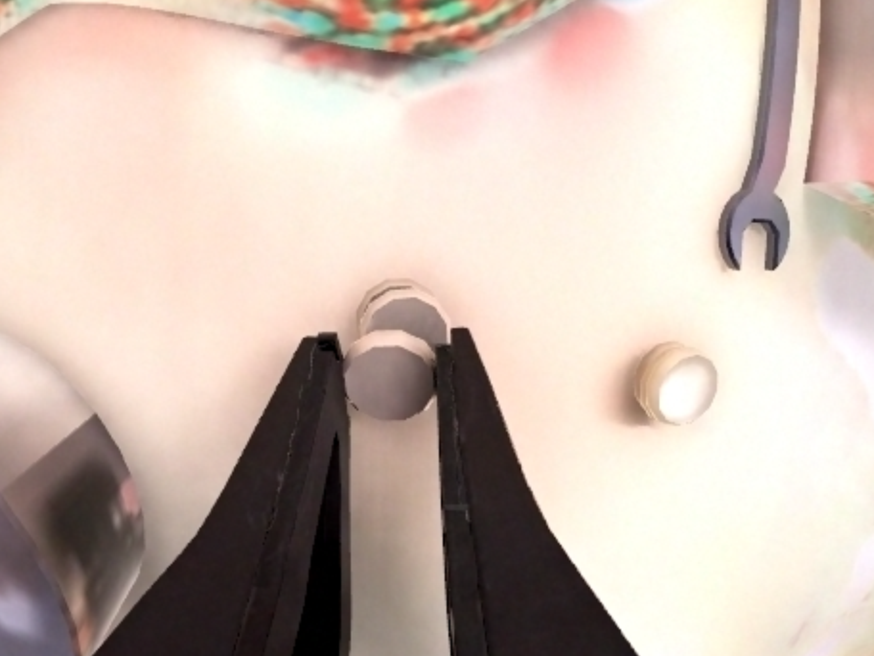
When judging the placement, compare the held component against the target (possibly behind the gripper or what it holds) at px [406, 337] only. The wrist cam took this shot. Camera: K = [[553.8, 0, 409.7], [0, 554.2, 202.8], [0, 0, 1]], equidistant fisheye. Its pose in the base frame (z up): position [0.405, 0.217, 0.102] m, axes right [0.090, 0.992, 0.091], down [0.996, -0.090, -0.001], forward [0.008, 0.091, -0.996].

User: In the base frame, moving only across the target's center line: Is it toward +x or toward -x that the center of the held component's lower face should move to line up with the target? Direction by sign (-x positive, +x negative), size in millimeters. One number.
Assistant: 4.3
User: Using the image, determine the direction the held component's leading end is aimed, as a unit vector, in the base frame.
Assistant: [-0.21, 0.13, -0.97]
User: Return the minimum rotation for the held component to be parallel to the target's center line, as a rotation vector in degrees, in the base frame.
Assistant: [-8, -12, 0]
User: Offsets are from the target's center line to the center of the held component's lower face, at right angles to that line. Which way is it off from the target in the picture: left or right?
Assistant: Left
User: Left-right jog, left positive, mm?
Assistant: -4.0 mm
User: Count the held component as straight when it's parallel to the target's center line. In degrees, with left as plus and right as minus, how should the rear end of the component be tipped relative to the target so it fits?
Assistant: -9°
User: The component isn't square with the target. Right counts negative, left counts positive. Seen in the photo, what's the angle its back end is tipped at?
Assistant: 9°
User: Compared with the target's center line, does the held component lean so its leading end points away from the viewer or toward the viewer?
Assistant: Toward
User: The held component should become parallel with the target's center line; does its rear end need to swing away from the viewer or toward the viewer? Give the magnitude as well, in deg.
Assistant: Toward, 11°
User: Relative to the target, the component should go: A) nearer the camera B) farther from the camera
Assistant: A
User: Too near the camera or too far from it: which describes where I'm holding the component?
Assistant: Too far from it.
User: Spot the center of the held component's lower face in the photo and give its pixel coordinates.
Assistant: x=391, y=370
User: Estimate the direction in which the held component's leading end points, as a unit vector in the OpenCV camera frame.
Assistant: [0.02, -0.22, 0.98]
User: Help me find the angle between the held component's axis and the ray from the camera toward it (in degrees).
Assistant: 30°
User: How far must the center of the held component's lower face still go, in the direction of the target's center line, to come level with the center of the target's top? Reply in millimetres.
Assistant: Can't tell exactly when looking along the axis: probably 0 to 10 mm. A side view would help.
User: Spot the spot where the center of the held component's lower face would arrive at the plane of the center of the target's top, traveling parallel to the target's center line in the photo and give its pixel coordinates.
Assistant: x=389, y=363
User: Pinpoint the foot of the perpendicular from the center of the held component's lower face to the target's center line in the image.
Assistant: x=409, y=343
